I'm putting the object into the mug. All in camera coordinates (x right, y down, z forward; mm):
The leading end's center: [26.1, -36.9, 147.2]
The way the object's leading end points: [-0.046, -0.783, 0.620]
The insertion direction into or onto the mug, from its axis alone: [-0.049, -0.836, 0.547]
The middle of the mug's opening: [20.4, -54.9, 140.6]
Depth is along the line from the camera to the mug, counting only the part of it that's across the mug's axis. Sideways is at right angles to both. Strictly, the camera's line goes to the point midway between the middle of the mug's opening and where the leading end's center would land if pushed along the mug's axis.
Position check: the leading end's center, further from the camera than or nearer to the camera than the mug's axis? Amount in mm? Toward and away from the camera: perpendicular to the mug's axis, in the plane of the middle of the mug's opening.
16.2 mm further
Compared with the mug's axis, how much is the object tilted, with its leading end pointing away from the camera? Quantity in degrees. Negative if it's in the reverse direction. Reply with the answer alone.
5
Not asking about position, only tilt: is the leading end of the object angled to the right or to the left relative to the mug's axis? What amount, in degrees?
1° left
